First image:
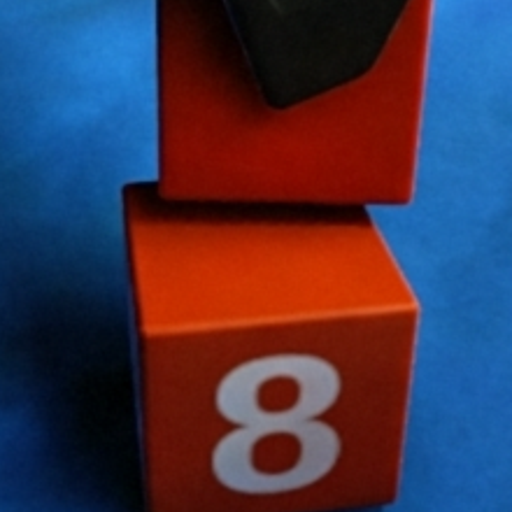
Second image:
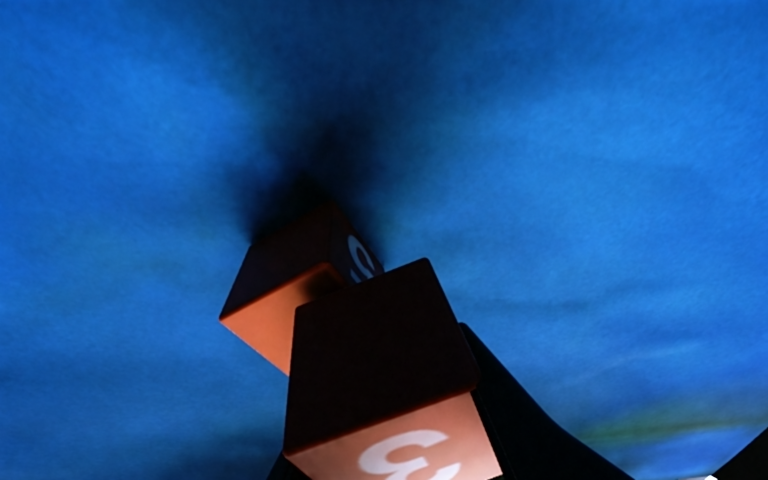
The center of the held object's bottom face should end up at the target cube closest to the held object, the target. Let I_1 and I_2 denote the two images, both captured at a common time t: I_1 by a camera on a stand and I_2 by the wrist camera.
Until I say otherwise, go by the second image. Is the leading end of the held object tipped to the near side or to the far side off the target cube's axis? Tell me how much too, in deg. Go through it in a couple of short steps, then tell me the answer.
If it were straight, the held object would be seen about 47° from end-on
It's seen about 47° from end-on
Its tail end leans 47 - 47 = 0°
Answer: 0 degrees
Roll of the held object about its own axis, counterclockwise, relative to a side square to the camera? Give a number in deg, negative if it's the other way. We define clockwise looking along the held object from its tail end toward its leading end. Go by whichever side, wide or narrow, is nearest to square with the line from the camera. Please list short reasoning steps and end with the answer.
Across its leading end, its midline runs from (324, 348) to (444, 302)
Square to the camera, that would run from (319, 339) to (446, 311)
So it's rolled about 12° counterclockwise
Answer: 12
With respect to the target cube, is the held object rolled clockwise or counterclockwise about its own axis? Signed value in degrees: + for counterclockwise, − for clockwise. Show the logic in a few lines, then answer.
Across its leading end, its midline runs from (324, 348) to (444, 302)
Matched to the target cube, that would run from (329, 354) to (440, 295)
So it's rolled about 10° clockwise
Answer: -10
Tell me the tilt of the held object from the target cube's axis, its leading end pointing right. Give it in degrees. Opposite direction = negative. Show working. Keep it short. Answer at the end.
Leading end at (383, 325)
20 mm back along its center line: (400, 407)
If it were straight, that would be at (393, 408)
The difference has a component of 7.4 px right
At about 5.48 px/mm, that's 7.4 / 5.48 = 1.4 mm
Its tail end leans asin(1.4 / 20) = 4° that way, so its leading end points left
Answer: -4
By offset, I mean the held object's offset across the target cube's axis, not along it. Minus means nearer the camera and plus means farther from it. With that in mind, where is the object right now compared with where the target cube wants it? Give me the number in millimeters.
-3.6 mm
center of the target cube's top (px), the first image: (254, 235)
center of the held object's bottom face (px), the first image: (279, 151)
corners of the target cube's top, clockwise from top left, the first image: (119, 179), (344, 162), (424, 305), (135, 332)
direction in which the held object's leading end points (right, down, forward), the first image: [0.00, 0.93, 0.37]
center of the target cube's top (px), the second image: (310, 331)
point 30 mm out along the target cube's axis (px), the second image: (293, 474)
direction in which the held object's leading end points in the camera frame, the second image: [-0.16, -0.53, 0.83]
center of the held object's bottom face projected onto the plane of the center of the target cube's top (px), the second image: (382, 319)
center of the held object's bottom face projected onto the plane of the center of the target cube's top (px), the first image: (278, 163)
